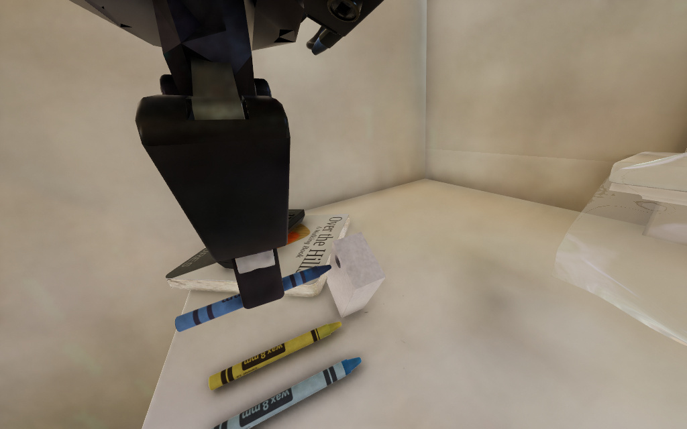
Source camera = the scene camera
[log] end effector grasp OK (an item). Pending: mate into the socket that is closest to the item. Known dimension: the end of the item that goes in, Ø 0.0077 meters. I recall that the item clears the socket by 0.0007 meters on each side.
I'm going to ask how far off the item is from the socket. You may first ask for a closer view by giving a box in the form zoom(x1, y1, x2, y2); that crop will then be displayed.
zoom(280, 200, 380, 300)
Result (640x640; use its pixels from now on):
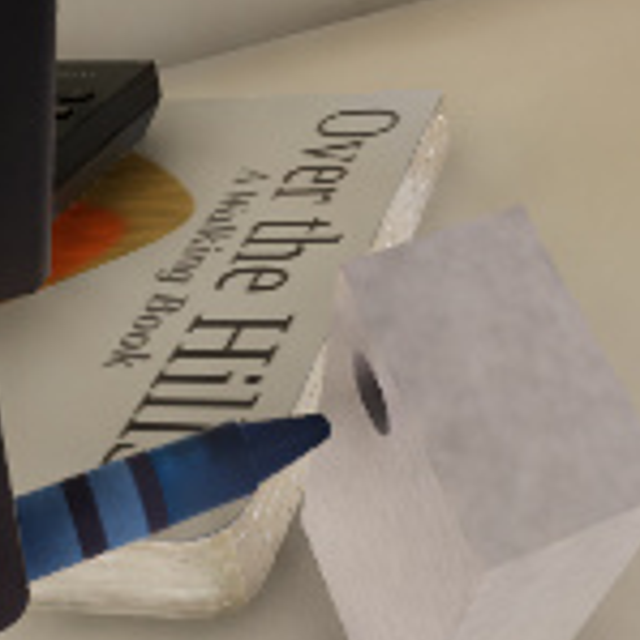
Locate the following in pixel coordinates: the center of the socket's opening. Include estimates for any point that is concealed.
[370, 393]
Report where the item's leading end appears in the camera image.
[329, 423]
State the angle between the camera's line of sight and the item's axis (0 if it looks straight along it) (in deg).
77
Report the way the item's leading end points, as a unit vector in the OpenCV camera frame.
[0.90, -0.27, 0.34]
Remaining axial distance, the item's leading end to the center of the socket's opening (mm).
4 mm
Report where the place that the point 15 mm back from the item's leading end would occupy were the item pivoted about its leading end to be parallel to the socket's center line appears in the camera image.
[188, 475]
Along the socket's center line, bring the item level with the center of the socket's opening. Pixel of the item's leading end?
[363, 411]
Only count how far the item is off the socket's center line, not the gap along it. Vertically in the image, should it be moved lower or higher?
Higher
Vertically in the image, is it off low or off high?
Low
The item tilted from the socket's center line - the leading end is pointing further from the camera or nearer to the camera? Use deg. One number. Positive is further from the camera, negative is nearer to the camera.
1
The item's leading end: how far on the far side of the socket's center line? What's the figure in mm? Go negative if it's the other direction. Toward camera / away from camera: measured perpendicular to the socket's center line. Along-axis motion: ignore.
6
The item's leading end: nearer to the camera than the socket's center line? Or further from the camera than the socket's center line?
further
